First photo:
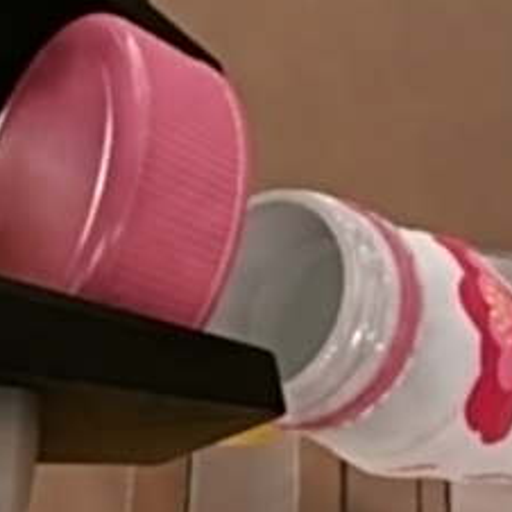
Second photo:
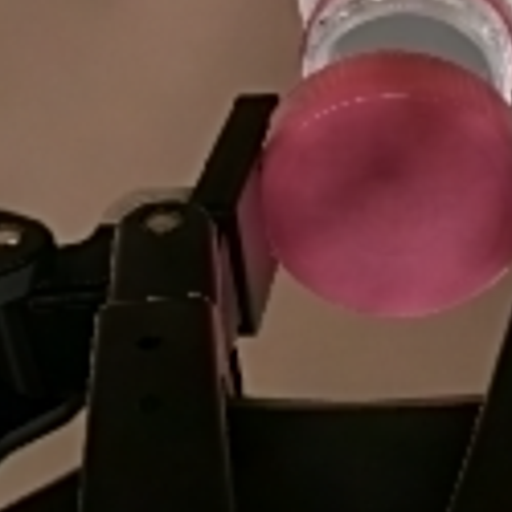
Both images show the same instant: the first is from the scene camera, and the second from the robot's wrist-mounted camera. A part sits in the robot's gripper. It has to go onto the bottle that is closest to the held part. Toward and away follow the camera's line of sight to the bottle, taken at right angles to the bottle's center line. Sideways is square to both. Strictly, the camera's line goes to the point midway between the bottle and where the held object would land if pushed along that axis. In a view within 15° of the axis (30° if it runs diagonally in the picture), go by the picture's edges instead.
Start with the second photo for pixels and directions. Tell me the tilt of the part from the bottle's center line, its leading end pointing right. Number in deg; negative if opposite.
-1
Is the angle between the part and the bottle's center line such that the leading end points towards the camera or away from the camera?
Away
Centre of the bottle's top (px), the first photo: (256, 294)
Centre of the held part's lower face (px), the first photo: (124, 235)
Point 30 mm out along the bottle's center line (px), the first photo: (94, 228)
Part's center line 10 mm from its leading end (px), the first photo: (42, 204)
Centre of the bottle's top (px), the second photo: (406, 92)
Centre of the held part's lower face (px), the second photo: (396, 174)
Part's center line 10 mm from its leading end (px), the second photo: (392, 205)
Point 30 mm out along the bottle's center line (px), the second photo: (391, 185)
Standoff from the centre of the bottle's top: 26.2 mm
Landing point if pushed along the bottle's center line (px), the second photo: (408, 95)
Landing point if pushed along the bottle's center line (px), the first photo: (257, 291)
